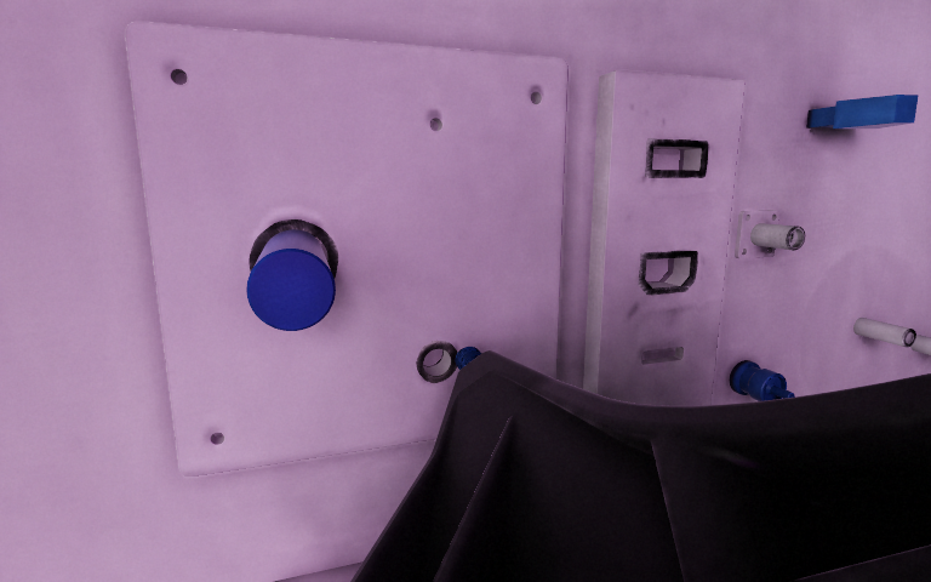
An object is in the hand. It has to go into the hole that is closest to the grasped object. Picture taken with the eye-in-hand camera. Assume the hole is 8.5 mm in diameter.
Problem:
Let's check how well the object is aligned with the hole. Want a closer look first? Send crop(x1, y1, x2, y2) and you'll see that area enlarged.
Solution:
crop(390, 250, 520, 380)
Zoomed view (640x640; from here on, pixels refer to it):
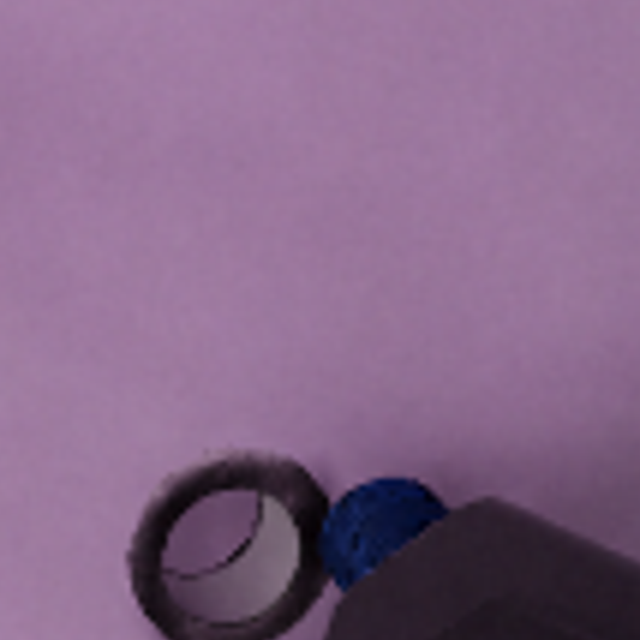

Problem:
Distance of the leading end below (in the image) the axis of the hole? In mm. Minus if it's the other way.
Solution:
-1.0

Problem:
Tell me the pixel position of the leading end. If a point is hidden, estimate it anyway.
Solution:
[382, 534]

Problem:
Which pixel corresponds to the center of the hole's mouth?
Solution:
[233, 558]

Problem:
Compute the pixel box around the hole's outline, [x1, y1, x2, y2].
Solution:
[163, 489, 301, 627]

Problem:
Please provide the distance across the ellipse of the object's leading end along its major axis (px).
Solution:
133 px

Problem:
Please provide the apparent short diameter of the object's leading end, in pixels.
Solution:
117 px

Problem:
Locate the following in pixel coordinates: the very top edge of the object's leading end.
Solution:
[383, 472]

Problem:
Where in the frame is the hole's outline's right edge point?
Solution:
[302, 551]

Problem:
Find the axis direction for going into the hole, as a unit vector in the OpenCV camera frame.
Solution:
[-0.31, -0.19, 0.93]

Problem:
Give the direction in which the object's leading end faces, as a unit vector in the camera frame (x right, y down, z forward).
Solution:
[-0.29, -0.23, 0.93]

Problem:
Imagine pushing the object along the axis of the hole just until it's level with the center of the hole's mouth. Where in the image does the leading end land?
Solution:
[374, 527]
